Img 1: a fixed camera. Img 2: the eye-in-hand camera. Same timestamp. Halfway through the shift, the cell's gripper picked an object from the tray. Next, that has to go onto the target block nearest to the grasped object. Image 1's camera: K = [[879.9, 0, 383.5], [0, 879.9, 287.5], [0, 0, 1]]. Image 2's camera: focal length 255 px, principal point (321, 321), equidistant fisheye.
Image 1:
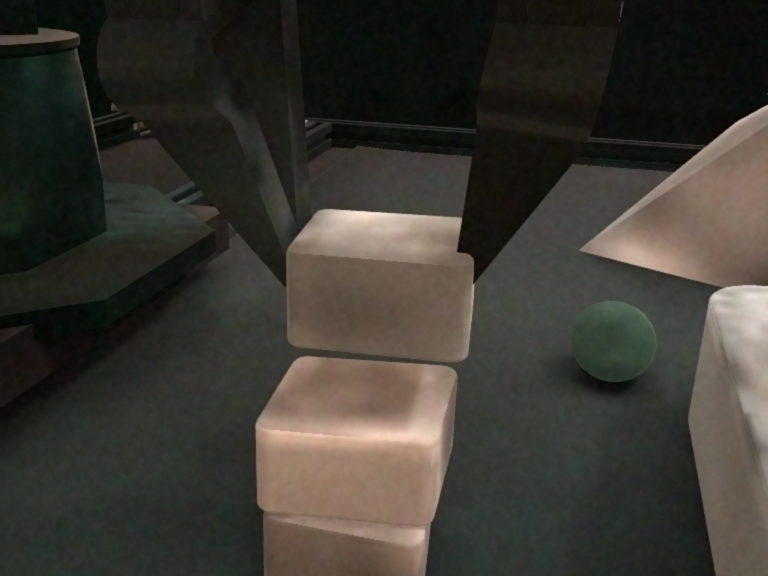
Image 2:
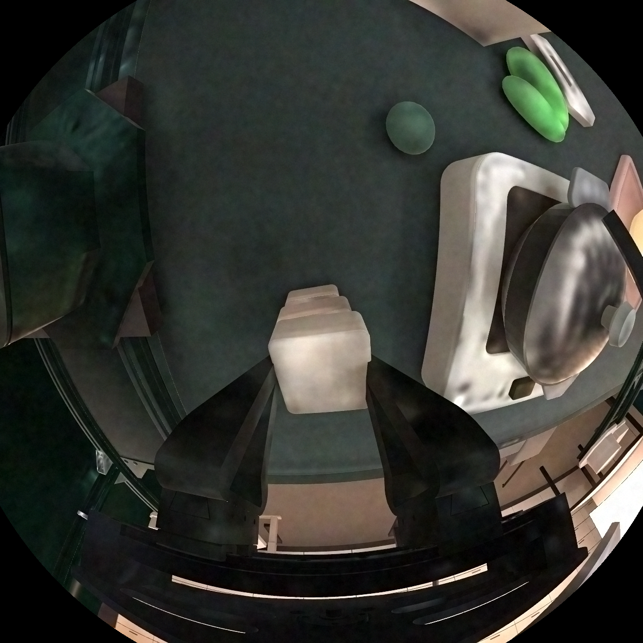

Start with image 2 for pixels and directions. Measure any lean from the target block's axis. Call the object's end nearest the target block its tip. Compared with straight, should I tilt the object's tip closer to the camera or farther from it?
Closer to the camera.
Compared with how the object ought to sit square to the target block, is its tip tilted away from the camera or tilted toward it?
Away from the camera
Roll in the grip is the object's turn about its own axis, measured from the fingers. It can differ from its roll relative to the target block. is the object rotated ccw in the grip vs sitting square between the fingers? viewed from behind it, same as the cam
yes
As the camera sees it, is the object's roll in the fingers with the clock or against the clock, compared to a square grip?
against the clock
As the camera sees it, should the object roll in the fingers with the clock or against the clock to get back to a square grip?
with the clock
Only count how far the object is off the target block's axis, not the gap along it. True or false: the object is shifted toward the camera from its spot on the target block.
True
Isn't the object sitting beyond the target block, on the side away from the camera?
No
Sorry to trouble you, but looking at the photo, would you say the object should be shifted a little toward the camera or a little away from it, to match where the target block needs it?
away
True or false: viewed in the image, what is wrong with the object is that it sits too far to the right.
True
